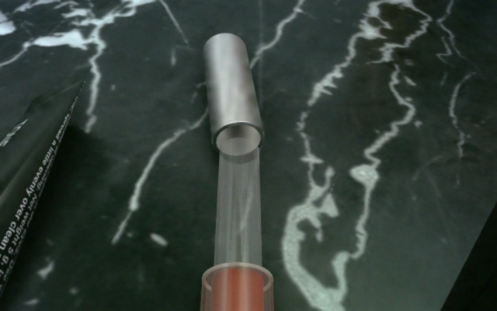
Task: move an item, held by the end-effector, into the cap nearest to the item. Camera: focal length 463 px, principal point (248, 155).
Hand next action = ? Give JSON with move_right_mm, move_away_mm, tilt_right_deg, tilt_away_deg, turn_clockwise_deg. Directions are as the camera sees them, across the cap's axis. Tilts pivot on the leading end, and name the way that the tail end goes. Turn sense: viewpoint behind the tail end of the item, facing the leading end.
{"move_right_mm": 0.2, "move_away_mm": -2.1, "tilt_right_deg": 7, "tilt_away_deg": 1, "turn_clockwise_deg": 0}
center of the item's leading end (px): (239, 151)
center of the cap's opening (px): (238, 140)
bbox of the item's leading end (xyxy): [219, 137, 259, 163]
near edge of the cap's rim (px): (236, 125)
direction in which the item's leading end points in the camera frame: [0.00, -0.75, 0.66]
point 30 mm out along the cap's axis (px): (253, 238)
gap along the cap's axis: 1.8 mm
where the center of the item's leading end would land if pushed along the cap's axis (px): (238, 145)
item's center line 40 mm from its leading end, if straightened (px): (261, 292)
